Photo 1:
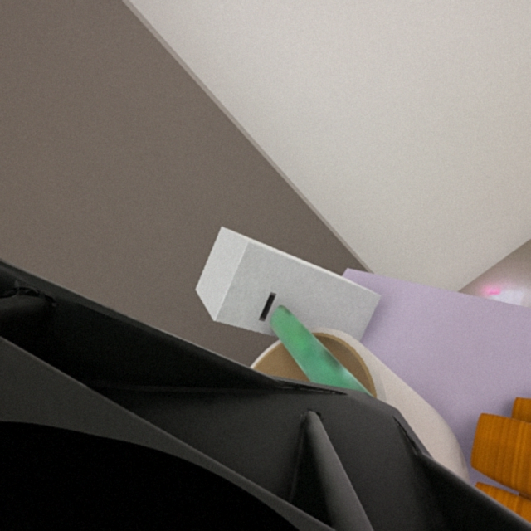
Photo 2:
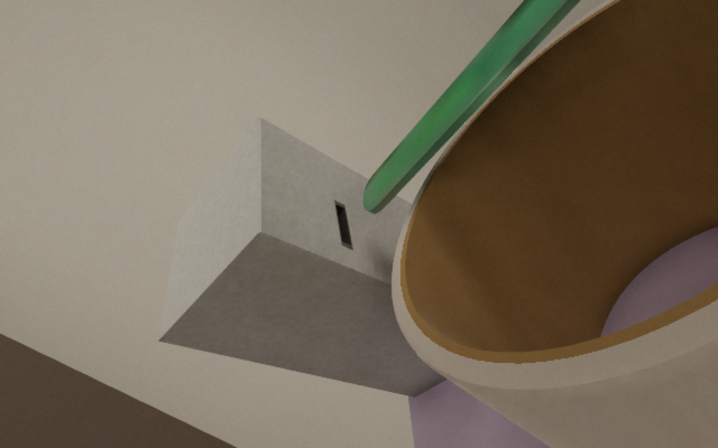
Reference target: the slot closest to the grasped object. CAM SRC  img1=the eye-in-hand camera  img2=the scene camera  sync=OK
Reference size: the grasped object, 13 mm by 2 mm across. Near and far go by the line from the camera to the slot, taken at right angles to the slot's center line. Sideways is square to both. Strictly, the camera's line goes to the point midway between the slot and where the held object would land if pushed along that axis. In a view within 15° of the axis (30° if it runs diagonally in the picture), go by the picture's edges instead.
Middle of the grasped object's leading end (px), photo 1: (275, 313)
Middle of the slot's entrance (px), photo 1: (267, 306)
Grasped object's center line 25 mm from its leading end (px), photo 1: (292, 333)
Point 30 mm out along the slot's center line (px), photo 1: (292, 330)
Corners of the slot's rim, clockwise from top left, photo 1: (270, 294), (275, 296), (264, 319), (260, 317)
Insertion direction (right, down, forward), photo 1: [-0.39, -0.26, 0.88]
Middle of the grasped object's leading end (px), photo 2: (366, 203)
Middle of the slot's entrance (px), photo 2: (343, 224)
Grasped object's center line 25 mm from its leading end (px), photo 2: (427, 136)
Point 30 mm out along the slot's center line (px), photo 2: (421, 151)
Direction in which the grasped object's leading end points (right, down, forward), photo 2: [-0.57, 0.61, 0.55]
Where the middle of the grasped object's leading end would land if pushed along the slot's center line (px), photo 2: (344, 224)
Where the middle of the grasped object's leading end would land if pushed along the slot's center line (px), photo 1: (268, 306)

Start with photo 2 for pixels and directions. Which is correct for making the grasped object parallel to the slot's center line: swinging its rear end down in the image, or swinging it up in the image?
Down

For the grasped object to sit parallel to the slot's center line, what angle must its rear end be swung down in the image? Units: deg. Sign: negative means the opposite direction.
4

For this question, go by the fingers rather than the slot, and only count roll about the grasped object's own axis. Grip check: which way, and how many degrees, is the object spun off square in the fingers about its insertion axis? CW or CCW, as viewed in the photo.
CW 10°

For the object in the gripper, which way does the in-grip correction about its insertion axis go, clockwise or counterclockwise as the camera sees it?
counterclockwise

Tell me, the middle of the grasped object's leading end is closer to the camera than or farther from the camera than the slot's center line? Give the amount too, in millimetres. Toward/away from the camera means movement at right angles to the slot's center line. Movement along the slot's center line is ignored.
0.5 mm farther

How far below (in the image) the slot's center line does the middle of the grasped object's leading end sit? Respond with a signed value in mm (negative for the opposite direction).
0.2

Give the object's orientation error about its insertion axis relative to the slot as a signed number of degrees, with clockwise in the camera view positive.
7°

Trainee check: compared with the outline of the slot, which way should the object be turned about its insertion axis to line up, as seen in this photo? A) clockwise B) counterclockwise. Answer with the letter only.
B

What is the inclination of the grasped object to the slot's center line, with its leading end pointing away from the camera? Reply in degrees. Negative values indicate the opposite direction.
5

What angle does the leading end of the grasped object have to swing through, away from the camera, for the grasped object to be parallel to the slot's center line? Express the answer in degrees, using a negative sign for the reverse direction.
-5
